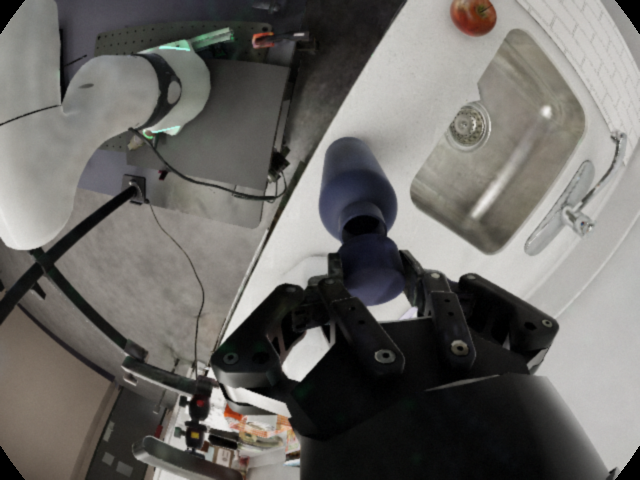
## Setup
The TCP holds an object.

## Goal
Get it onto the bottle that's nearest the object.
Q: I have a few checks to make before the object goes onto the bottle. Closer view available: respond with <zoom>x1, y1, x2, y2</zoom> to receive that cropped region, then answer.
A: <zoom>310, 190, 440, 320</zoom>
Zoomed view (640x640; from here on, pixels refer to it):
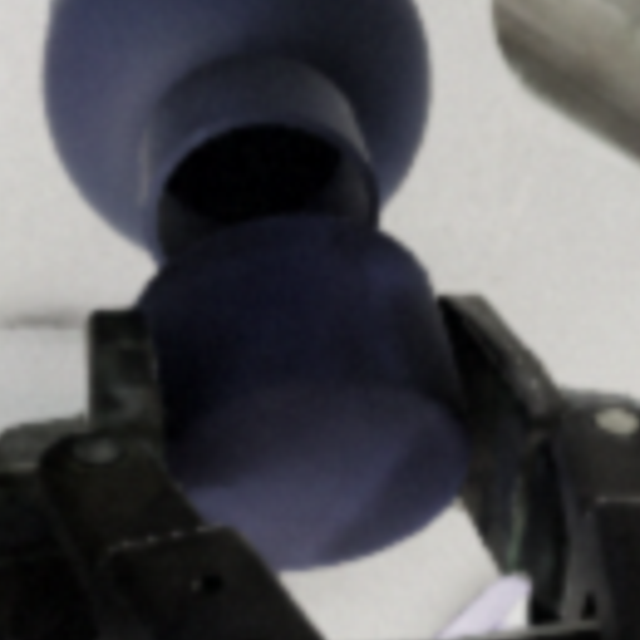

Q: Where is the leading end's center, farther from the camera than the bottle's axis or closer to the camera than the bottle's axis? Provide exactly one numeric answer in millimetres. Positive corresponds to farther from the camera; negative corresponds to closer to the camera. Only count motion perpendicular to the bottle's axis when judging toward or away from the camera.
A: 1.6

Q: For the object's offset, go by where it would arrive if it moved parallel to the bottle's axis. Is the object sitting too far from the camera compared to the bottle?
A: Yes

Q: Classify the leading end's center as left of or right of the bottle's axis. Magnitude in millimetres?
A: right, 0.1 mm

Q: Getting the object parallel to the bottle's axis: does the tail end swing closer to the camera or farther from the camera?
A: closer

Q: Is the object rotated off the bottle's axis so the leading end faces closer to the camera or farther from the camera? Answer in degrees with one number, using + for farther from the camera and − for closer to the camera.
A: -13
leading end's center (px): [281, 323]
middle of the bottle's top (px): [262, 219]
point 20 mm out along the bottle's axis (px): [275, 294]
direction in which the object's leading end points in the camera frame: [-0.02, -0.71, 0.71]
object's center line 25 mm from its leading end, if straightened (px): [301, 444]
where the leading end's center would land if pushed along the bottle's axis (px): [264, 227]
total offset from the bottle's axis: 1.6 mm
